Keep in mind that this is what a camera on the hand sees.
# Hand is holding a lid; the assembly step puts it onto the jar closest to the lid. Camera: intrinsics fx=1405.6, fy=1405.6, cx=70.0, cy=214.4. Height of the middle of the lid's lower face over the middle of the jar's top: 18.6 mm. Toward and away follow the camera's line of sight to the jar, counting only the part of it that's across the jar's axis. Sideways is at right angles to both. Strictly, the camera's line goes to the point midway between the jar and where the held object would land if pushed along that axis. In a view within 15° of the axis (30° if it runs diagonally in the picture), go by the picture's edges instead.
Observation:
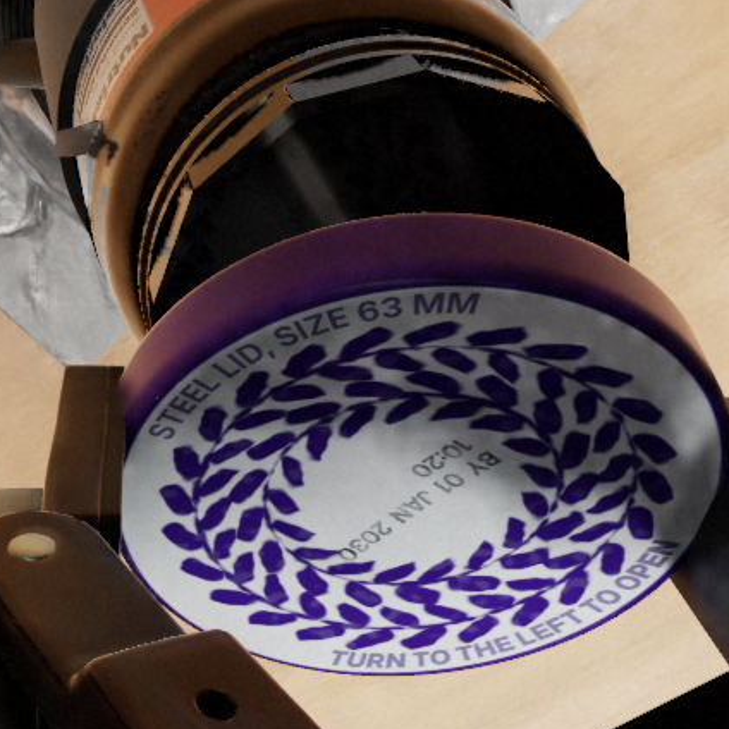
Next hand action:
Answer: Swing the lid's back end 12 degrees right and 11 degrees closer to the camera, pivoting on its leading end. Shift the lid 6.9 mm right and 4.1 mm closer to the camera. Then push it straight on.
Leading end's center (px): (399,435)
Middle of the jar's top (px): (396,303)
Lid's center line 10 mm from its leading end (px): (412,505)
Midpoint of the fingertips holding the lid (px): (382,438)
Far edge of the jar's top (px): (486,476)
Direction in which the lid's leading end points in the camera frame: [0.04, -0.63, 0.78]
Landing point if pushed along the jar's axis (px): (359,353)
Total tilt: 16 degrees
